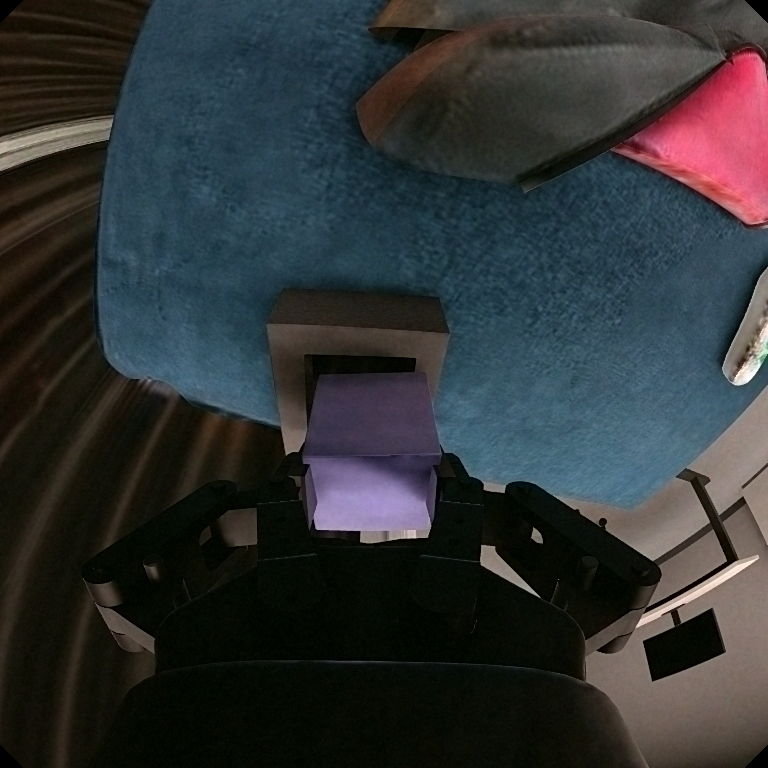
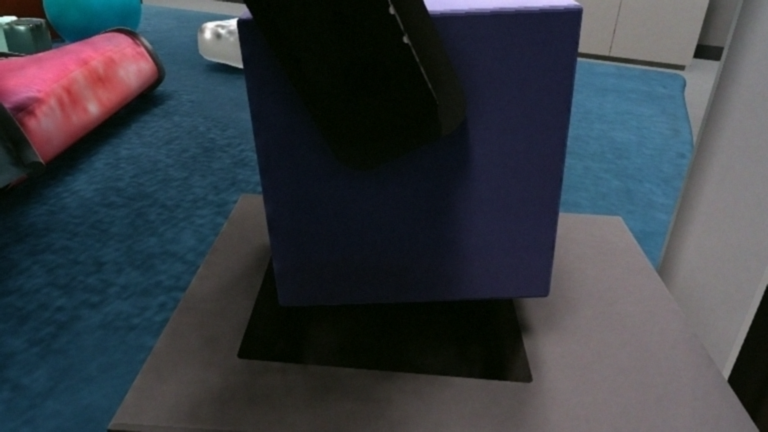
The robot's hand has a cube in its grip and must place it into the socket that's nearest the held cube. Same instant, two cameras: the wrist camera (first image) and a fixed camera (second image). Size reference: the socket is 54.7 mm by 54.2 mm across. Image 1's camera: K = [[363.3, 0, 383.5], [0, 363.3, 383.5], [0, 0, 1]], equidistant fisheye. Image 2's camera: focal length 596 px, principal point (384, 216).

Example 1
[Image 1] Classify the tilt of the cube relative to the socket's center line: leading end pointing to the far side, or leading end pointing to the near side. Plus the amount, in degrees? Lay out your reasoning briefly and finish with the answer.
Leading end at (371, 414)
50 mm back along its center line: (370, 494)
If it were straight, that would be at (371, 500)
The difference has a component of 5.2 px to the near side
At about 1.26 px/mm, that's 5.2 / 1.26 = 4.1 mm
Its back end leans asin(4.1 / 50) = 5° that way, so its leading end points to the far side
So: Far side, 5°

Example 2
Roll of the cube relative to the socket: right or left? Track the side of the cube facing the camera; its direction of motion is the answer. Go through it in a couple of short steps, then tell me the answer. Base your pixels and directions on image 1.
Across its leading end, its midline runs from (321, 413) to (422, 413)
Matched to the socket, that would run from (321, 411) to (422, 416)
So it's rolled about 4° left
So: Left

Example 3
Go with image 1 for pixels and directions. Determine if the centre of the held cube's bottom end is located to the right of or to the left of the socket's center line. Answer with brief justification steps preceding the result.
Leading end at (371, 414), socket at (356, 397)
Gap along the axis ≈ 8.2 mm
Pushed straight in, it lands at (371, 402)
Its miss has a component of 15.3 px right
Scale that way ≈ 1.94 px/mm
Offset = 15.3 / 1.94 = 7.9 mm
So: Right

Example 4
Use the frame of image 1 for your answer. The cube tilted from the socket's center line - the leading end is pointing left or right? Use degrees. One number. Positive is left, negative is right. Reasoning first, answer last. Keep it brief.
Leading end at (371, 414)
50 mm back along its center line: (370, 494)
If it were straight, that would be at (371, 500)
The difference has a component of 1.1 px left
At about 2.46 px/mm, that's 1.1 / 2.46 = 0.4 mm
Its back end leans asin(0.4 / 50) = 0° that way
So: 0

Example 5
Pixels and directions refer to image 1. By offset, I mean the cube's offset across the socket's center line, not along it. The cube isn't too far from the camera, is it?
Yes, it is.

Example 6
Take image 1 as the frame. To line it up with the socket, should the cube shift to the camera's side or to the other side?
the camera's side
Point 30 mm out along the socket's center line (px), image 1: (354, 442)
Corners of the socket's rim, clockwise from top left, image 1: (301, 352), (416, 358), (402, 435), (307, 430)
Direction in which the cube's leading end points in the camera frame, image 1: [-0.01, -0.59, 0.81]
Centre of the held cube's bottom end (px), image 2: (402, 235)
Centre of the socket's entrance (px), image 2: (385, 285)
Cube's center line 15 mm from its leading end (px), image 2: (400, 174)
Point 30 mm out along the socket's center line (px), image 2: (392, 157)
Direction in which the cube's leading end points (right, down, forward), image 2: [0.04, 0.88, 0.48]
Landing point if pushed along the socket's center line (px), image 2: (400, 266)
